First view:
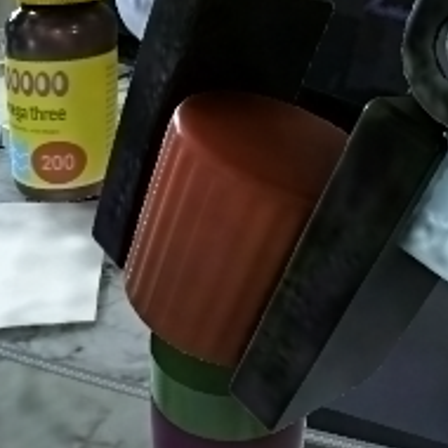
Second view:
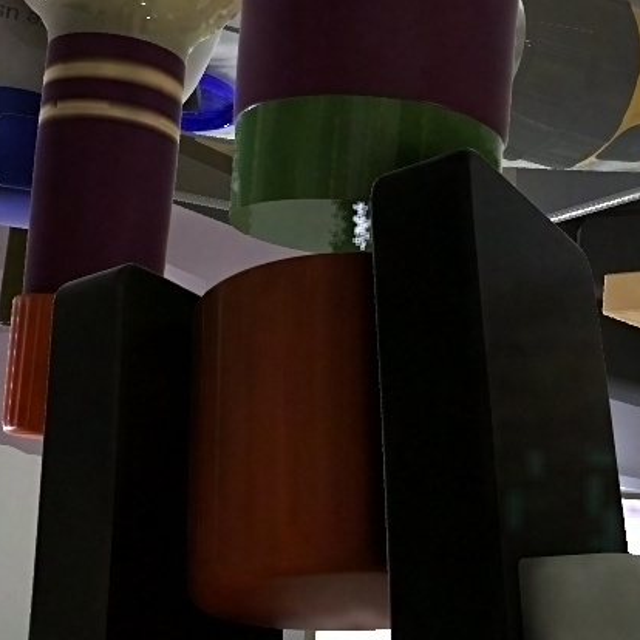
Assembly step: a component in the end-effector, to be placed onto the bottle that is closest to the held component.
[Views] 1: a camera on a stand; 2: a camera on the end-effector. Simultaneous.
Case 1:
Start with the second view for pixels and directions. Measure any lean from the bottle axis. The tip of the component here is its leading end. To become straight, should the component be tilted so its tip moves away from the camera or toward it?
It should be tilted so its tip moves toward the camera.
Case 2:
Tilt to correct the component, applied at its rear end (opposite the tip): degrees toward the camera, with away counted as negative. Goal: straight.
-15°
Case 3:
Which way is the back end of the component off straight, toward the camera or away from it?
Toward the camera, by 15°.
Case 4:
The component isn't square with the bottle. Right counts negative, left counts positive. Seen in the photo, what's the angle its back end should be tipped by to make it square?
6°
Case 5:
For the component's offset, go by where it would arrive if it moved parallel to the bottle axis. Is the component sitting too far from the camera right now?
Yes
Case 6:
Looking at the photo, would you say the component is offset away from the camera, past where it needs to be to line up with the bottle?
Yes
